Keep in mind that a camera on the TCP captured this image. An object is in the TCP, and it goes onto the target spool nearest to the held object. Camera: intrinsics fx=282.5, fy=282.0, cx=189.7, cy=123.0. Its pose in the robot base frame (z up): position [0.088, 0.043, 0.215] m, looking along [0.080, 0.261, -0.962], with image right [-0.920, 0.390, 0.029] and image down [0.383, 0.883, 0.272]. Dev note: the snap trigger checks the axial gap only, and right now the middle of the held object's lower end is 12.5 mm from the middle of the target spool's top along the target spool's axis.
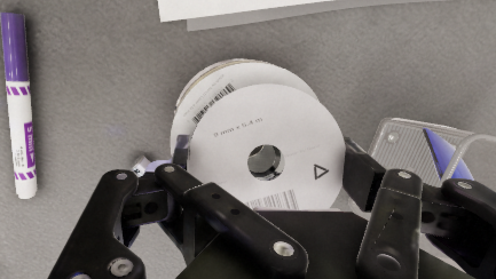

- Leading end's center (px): [258, 156]
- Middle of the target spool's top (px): [248, 142]
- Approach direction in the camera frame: [-0.03, -0.27, 0.96]
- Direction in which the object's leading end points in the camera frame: [0.04, -0.10, 0.99]
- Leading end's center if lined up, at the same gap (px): [253, 149]
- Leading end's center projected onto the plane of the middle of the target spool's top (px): [253, 148]
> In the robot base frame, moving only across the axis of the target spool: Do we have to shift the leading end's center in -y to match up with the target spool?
Yes
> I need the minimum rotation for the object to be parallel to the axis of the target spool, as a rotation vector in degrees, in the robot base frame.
[-11, 0, 0]
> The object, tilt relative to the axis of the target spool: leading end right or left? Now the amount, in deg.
Right, 4.0°
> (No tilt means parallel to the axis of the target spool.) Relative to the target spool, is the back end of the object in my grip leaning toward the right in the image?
No
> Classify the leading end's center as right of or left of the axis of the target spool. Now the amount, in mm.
Right, 3.1 mm
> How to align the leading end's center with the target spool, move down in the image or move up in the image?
Up
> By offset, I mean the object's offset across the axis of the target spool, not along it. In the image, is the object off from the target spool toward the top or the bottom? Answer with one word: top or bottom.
bottom
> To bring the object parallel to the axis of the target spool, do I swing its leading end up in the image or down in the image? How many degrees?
Up, 10.2°
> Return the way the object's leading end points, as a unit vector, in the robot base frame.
[0.00, 0.19, -0.98]
